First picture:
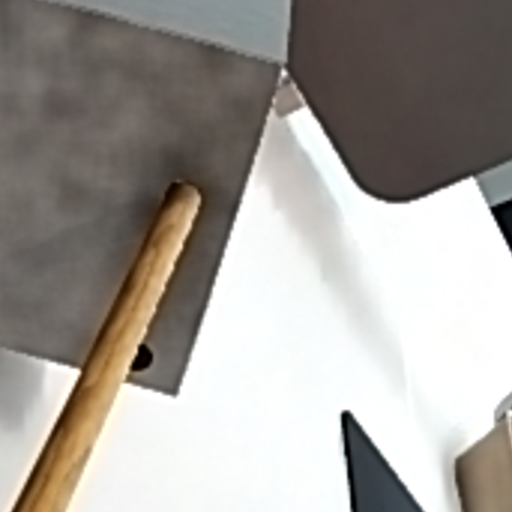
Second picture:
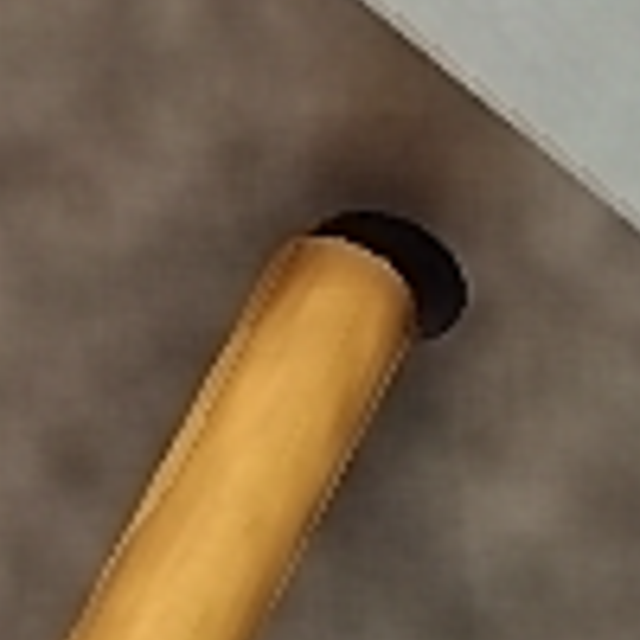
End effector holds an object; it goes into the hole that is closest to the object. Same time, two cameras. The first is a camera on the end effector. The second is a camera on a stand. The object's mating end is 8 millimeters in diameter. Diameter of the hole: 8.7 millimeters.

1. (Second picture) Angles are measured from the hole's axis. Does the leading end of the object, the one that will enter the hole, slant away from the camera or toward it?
toward
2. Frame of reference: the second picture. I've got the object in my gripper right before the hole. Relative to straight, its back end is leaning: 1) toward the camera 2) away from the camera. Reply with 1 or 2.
2
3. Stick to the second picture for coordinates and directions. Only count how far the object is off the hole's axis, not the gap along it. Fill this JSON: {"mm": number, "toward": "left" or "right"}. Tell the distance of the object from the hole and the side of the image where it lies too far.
{"mm": 1.5, "toward": "left"}
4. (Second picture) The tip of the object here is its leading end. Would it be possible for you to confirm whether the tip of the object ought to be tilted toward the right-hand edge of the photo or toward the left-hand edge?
It ought to be tilted toward the left-hand edge.
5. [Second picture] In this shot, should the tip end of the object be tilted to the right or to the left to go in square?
It should be tilted to the left.
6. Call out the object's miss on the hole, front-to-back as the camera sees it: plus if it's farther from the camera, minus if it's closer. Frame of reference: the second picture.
-0.7 mm
